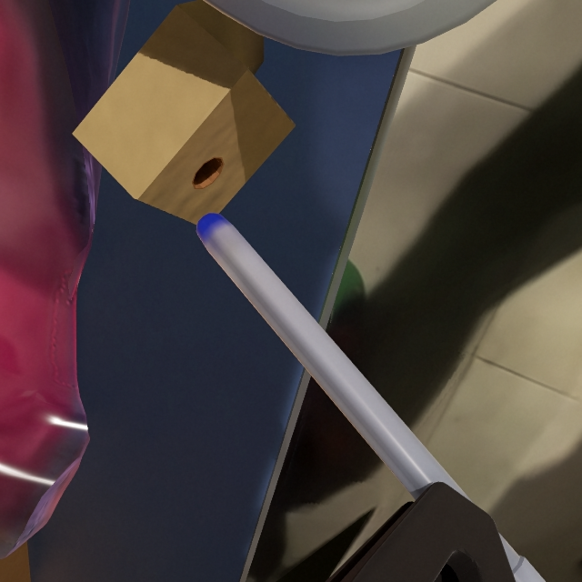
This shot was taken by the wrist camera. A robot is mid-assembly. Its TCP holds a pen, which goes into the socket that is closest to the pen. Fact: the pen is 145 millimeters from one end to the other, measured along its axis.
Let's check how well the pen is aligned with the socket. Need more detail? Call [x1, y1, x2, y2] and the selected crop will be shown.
[100, 150, 290, 340]
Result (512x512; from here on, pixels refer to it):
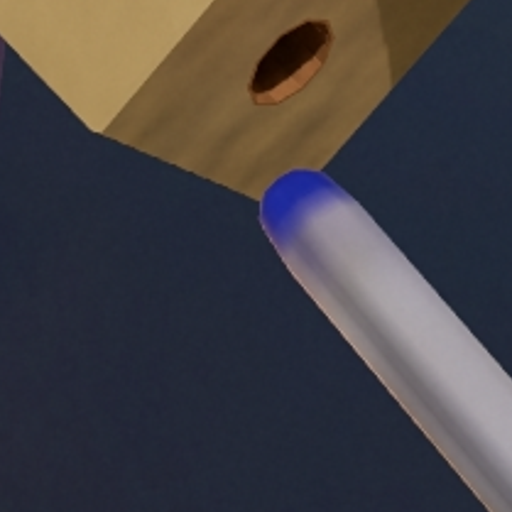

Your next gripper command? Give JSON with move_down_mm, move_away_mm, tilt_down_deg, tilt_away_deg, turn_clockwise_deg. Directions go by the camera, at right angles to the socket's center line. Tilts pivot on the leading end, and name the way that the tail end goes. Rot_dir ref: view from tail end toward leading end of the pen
{"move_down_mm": -8.9, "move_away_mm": 0.5, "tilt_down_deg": -4, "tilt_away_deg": 0, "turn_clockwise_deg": 0}
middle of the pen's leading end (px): (284, 190)
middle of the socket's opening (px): (291, 62)
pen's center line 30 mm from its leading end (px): (487, 429)
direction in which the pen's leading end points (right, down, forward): [-0.63, -0.73, 0.27]
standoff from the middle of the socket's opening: 9.0 mm
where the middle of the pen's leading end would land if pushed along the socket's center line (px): (223, 128)
